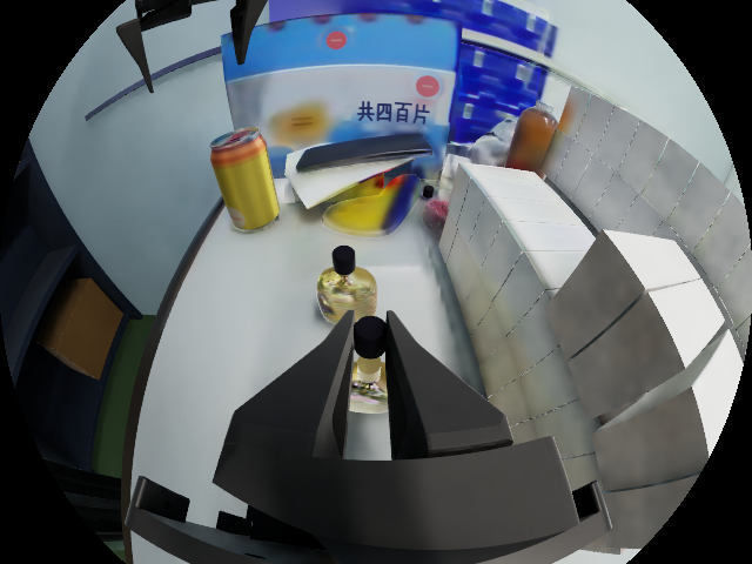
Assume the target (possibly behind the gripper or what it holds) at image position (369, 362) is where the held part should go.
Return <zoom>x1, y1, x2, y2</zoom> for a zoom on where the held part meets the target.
<zoom>320, 310, 440, 430</zoom>
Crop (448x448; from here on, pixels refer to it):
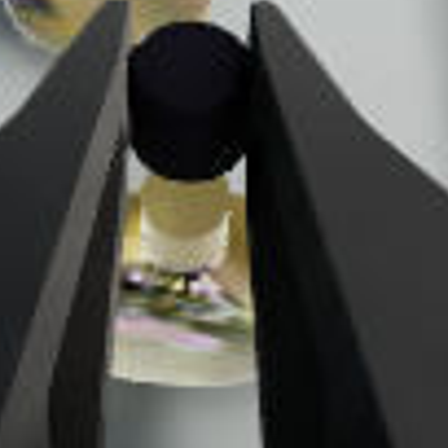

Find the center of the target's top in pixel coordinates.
(185, 196)

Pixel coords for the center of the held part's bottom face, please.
(189, 134)

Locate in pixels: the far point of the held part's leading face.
(189, 87)

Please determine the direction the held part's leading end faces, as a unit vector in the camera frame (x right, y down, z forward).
[-0.03, 0.77, 0.64]

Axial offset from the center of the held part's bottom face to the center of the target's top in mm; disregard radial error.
5 mm

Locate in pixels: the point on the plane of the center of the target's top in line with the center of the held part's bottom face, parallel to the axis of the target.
(188, 152)

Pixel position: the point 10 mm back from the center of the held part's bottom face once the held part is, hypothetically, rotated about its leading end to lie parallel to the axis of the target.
(189, 97)

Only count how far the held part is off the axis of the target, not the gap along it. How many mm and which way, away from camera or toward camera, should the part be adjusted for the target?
6 mm toward the camera.

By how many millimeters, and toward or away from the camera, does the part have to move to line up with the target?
6 mm toward the camera.

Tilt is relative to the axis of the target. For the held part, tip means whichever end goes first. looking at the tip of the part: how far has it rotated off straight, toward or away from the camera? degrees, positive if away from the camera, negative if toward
-11°

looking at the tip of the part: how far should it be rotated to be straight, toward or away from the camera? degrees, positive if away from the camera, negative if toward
+11°

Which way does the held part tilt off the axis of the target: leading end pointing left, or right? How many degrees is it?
0°

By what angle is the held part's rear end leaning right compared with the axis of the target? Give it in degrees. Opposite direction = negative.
0
